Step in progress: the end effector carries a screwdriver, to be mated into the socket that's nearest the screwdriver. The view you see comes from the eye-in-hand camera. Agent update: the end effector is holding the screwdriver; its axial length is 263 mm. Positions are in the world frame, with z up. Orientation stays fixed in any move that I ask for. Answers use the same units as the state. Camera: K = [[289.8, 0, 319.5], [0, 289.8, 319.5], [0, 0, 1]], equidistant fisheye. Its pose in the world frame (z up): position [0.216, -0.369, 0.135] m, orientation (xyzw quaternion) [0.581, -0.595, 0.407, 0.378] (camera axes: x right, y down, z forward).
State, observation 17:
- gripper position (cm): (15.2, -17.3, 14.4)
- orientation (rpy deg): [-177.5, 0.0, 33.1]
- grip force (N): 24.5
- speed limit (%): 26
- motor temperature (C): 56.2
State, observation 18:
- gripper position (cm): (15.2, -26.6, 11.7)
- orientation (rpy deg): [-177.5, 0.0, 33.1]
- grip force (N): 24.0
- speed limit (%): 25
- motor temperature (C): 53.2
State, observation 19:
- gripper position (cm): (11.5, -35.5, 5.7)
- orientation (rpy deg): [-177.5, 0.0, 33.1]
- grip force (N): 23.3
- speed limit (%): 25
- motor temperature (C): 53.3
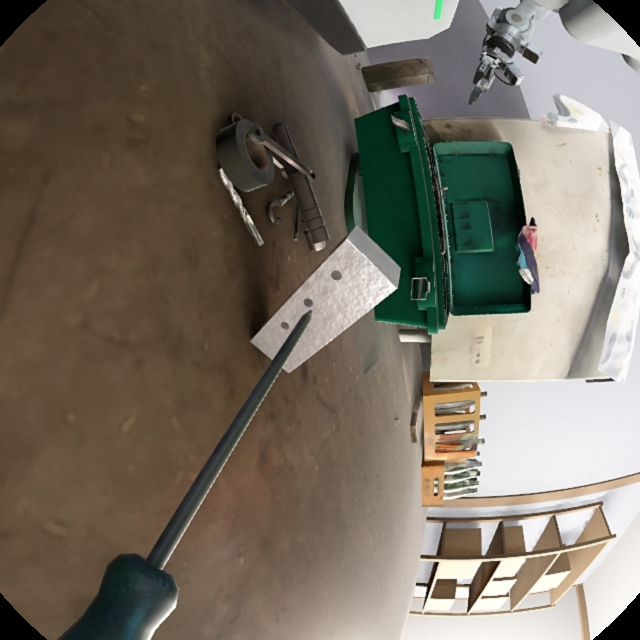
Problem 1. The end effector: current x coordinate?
11.5
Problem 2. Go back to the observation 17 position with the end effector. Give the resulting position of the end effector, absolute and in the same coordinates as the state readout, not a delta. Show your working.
Now at (11.5, -35.5, 5.7)
Move by (3.7, 18.2, 8.7)
x: 11.5 + 3.7 = 15.2
y: -35.5 + 18.2 = -17.3
z: 5.7 + 8.7 = 14.4
Answer: (15.2, -17.3, 14.4)
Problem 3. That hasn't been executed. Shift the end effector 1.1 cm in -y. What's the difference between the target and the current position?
(0.0, -1.1, 0.0)
